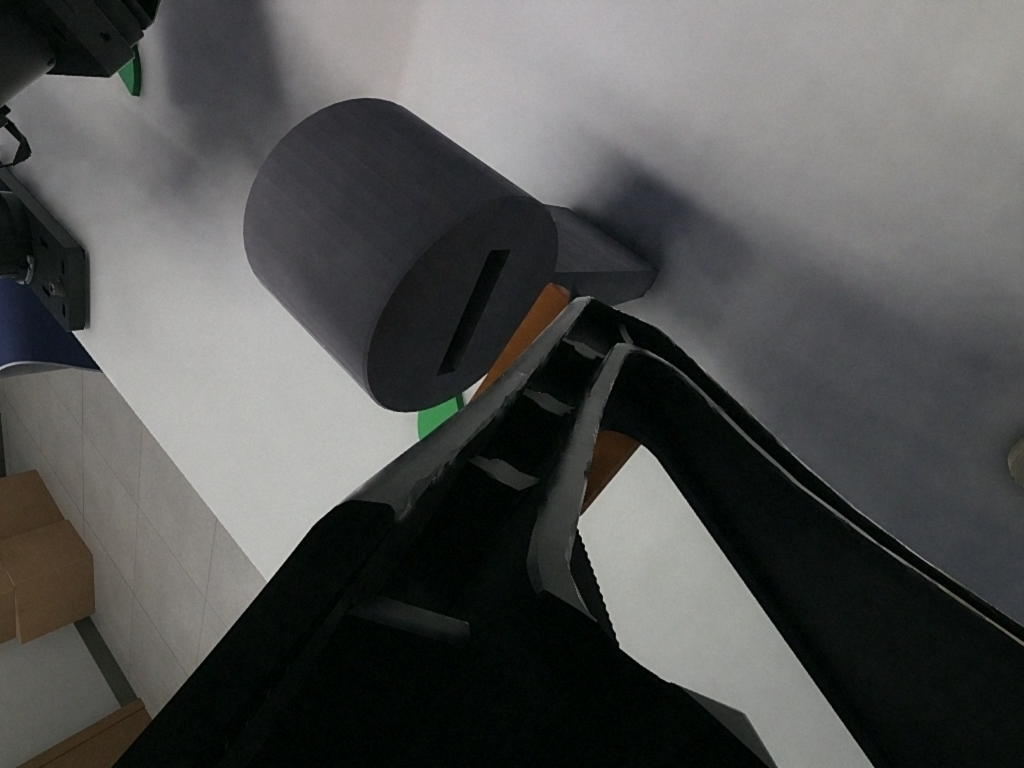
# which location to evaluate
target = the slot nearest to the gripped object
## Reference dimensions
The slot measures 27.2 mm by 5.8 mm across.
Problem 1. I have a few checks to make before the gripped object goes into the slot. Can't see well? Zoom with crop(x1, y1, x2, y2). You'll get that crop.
crop(350, 120, 740, 510)
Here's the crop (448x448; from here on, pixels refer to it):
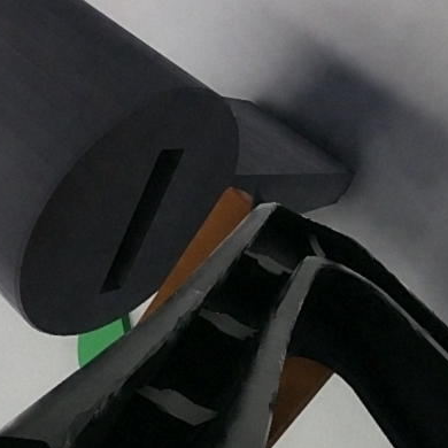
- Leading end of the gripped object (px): (184, 262)
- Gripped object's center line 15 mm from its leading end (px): (257, 333)
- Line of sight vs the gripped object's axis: 62 degrees
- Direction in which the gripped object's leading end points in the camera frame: [-0.64, -0.64, 0.43]
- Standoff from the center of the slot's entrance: 13.2 mm
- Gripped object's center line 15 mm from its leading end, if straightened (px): (263, 329)
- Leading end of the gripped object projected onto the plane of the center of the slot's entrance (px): (123, 210)
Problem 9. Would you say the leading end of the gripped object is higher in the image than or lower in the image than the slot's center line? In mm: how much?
0.1 mm higher
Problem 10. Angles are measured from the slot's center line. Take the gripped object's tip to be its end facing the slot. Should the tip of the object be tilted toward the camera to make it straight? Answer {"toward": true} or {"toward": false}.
{"toward": true}
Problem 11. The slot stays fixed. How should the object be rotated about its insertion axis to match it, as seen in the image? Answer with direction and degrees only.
counterclockwise 11 degrees
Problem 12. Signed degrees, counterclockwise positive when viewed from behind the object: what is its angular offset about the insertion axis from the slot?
-11
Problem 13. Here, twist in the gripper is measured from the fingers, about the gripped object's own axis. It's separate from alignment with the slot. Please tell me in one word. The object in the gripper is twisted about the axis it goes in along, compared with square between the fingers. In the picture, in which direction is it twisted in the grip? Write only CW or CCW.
CW
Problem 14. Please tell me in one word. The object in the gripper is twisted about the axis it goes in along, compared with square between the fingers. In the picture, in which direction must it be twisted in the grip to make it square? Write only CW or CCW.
CCW
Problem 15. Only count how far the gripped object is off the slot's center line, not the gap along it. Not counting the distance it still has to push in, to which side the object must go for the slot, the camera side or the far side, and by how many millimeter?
To the far side, 6.7 mm.
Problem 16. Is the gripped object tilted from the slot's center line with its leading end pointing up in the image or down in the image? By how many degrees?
3 degrees up
